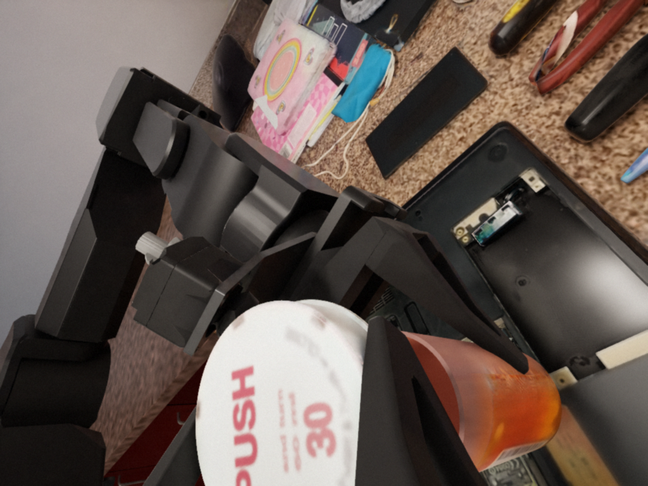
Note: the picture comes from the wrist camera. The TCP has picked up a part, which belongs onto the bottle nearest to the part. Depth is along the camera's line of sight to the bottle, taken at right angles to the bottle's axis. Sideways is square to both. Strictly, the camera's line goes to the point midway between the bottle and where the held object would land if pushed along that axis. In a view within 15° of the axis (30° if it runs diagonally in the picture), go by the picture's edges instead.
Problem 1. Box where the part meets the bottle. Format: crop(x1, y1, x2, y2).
crop(230, 106, 610, 486)
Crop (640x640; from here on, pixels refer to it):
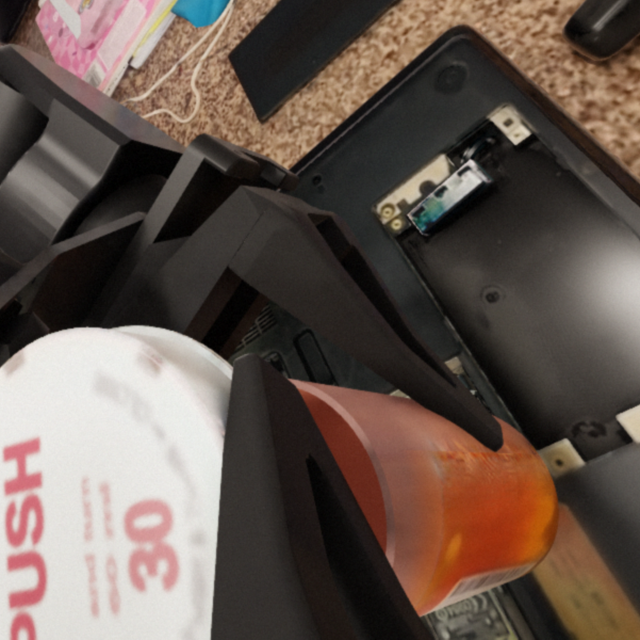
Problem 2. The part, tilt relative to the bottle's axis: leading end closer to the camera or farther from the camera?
farther
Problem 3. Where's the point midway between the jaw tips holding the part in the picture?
(119, 425)
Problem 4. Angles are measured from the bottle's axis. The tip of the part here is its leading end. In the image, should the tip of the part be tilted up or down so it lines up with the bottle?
down
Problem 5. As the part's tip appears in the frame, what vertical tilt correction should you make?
Tip tilted down
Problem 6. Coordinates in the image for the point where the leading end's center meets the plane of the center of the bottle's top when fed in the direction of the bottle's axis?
(274, 501)
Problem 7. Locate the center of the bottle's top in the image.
(276, 504)
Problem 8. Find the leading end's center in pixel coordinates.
(128, 512)
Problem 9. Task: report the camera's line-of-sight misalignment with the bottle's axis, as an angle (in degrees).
37
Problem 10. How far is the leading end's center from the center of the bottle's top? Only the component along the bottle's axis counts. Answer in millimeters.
38.3 mm
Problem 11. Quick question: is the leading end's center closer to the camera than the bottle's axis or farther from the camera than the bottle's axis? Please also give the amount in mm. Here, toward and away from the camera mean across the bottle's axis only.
0.2 mm farther
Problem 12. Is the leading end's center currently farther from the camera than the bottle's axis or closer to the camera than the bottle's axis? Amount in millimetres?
0.2 mm farther
